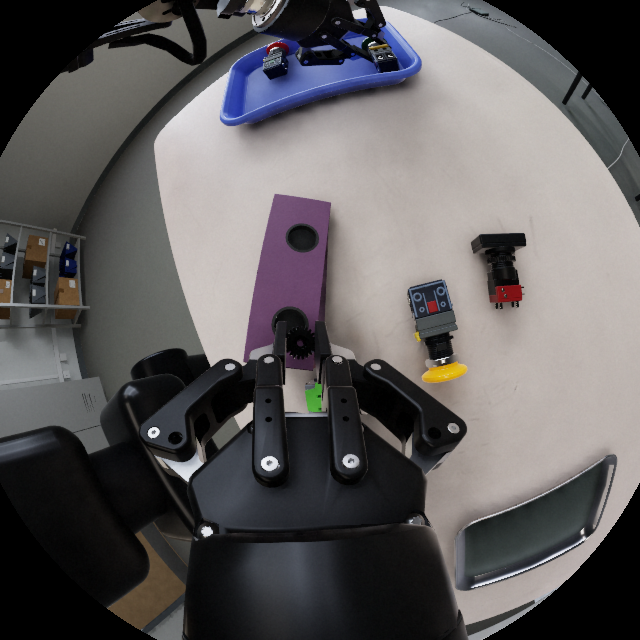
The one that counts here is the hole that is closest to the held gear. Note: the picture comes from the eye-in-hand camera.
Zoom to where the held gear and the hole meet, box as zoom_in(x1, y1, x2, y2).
zoom_in(250, 290, 360, 400)
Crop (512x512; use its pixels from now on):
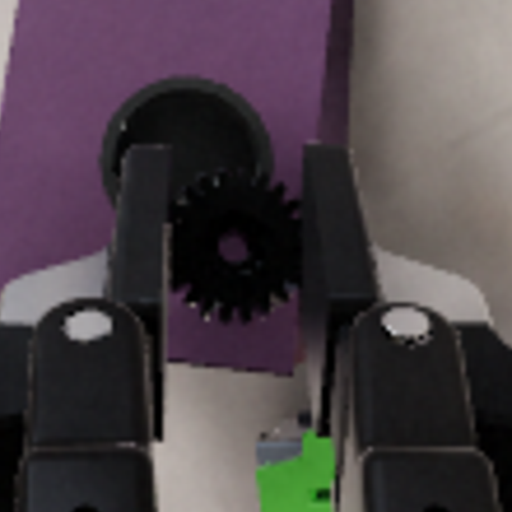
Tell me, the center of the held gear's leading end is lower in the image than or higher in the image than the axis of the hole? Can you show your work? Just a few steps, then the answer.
Leading end at (232, 251), hole at (186, 161)
Gap along the axis ≈ 18.0 mm
Pushed straight in, it lands at (223, 259)
Its miss has a component of 96.9 px down in the image
Scale that way ≈ 6.01 px/mm
Offset = 96.9 / 6.01 = 16.1 mm
=> Lower
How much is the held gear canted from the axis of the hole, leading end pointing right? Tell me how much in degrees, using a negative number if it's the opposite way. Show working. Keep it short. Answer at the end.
Leading end at (232, 251)
10 mm back along its center line: (234, 244)
If it were straight, that would be at (238, 247)
The difference has a component of 3.2 px left
At about 7.06 px/mm, that's 3.2 / 7.06 = 0.5 mm
Its back end leans asin(0.5 / 10) = 3° that way, so its leading end points right
=> 3
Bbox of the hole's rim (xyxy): [113, 89, 260, 235]
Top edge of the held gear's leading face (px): (232, 180)
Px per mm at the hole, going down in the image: 6.0
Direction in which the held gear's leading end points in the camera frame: [-0.12, 0.20, 0.97]
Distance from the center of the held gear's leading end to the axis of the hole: 17.3 mm
